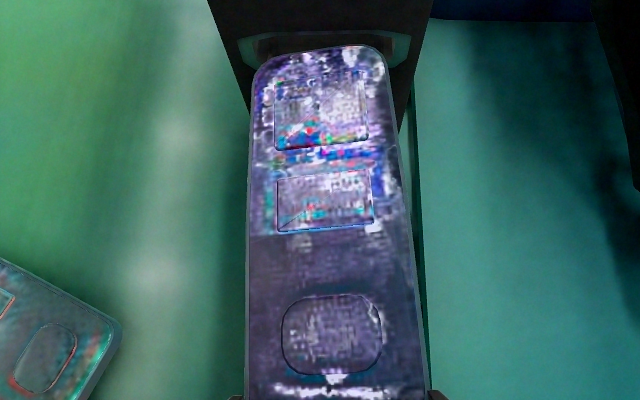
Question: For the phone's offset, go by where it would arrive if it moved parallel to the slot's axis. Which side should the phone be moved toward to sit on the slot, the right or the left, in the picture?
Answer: right

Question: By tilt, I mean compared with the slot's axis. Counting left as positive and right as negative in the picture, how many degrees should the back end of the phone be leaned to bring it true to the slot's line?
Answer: 3°

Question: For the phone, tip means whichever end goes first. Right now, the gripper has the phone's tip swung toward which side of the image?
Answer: Left

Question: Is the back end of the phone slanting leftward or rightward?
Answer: It slants rightward.

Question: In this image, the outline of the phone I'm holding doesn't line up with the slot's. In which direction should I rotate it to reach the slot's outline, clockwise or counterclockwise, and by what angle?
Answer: Clockwise, 7°.

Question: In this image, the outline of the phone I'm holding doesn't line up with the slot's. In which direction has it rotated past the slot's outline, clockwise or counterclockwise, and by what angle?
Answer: Counterclockwise, 7°.
